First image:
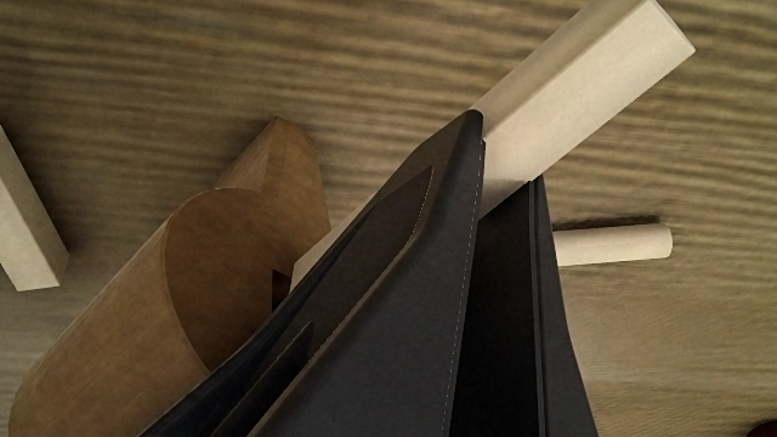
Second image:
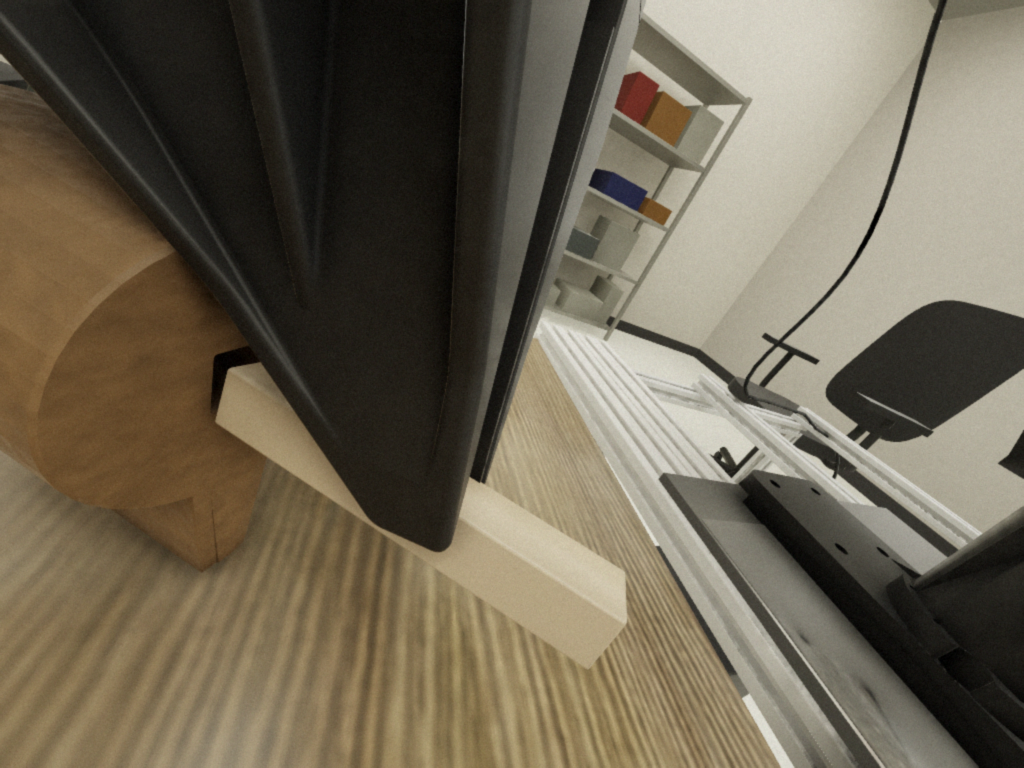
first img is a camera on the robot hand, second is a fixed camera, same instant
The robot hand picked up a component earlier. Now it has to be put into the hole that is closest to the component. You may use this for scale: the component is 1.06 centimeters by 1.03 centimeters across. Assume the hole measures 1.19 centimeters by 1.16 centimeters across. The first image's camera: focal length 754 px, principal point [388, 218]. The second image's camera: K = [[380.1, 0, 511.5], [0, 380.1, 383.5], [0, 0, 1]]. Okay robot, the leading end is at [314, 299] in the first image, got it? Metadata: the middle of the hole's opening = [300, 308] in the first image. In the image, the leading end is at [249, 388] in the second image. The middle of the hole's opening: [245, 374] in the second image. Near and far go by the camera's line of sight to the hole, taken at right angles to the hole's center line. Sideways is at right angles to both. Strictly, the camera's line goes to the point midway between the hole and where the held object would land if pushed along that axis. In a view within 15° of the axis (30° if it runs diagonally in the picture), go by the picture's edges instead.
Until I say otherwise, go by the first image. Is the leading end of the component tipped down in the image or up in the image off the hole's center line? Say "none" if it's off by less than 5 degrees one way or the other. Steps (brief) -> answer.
Leading end at [314, 299]
50 mm back along its center line: [549, 101]
If it were straight, that would be at [546, 99]
The difference has a component of 3.8 px down in the image
At about 7.35 px/mm, that's 3.8 / 7.35 = 0.5 mm
Its tail end leans asin(0.5 / 50) = 1° that way, so its leading end points up in the image
=> none

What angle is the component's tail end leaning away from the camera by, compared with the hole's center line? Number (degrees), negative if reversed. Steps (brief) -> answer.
Leading end at [314, 299]
50 mm back along its center line: [549, 101]
If it were straight, that would be at [546, 99]
The difference has a component of 0.7 px away from the camera
At about 1.53 px/mm, that's 0.7 / 1.53 = 0.5 mm
Its tail end leans asin(0.5 / 50) = 1° that way, so its leading end points towards the camera
=> 1

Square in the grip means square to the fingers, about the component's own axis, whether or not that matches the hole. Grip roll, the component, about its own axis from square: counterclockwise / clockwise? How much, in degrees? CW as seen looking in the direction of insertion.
1 degree clockwise

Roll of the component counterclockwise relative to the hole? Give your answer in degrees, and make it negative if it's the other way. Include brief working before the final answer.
Across its leading end, its midline runs from [290, 283] to [337, 314]
Matched to the hole, that would run from [289, 286] to [337, 311]
So it's rolled about 8° clockwise
=> -8

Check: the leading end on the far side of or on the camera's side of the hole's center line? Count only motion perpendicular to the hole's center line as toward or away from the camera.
Far side

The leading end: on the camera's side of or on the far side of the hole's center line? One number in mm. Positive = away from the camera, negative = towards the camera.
1.5
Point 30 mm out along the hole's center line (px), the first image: [427, 199]
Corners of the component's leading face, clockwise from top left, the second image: [227, 367], [282, 357], [268, 406], [213, 423]
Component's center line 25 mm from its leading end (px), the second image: [370, 466]
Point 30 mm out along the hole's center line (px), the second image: [391, 465]
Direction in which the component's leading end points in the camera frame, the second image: [-0.86, -0.50, 0.12]
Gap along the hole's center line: 2.3 mm
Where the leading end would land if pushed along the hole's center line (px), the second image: [239, 382]
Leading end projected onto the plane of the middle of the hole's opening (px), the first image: [305, 306]

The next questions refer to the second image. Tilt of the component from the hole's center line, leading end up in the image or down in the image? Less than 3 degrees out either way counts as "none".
none

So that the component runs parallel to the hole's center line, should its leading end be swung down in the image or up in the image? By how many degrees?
1 degree down
